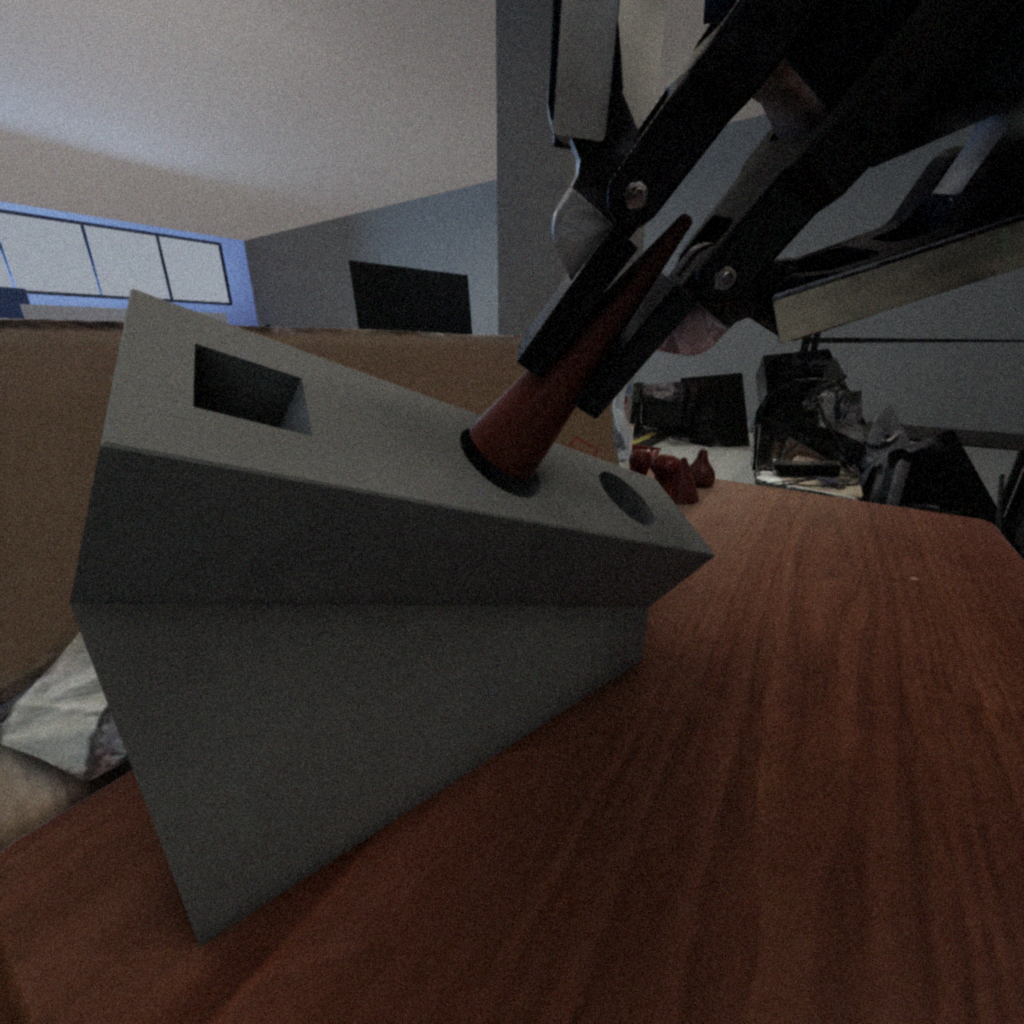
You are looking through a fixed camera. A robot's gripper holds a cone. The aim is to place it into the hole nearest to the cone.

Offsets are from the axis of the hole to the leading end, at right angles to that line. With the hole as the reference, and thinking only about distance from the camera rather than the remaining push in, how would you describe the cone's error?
Further from the camera than the target
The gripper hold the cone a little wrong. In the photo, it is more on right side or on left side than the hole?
Left side
